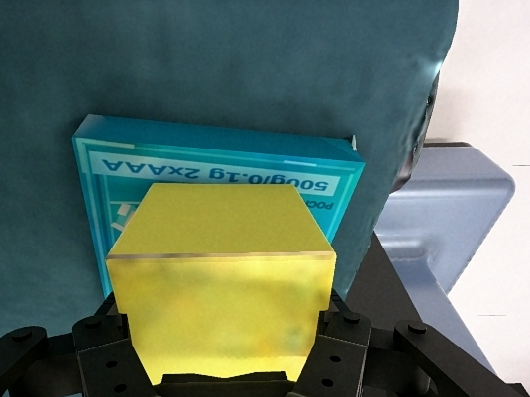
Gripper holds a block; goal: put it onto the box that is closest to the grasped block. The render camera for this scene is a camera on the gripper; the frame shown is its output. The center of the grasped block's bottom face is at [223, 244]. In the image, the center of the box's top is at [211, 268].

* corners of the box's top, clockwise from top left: [70, 133], [365, 162], [289, 342], [112, 337]
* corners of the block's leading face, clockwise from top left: [151, 182], [293, 182], [283, 295], [163, 297]
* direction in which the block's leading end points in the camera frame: [-0.04, -0.46, 0.89]
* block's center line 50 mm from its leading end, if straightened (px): [225, 323]
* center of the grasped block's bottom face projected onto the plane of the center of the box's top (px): [223, 231]
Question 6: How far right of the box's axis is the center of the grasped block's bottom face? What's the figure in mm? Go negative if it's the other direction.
+7
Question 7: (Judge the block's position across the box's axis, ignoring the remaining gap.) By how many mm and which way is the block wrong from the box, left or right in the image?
7 mm right
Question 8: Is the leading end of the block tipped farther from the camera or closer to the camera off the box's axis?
farther
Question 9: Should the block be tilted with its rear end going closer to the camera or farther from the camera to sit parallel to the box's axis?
farther
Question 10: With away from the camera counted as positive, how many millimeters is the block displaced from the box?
-31 mm
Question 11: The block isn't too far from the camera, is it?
No, it isn't.
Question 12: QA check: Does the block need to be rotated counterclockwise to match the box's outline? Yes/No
No
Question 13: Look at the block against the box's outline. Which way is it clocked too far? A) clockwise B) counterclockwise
B
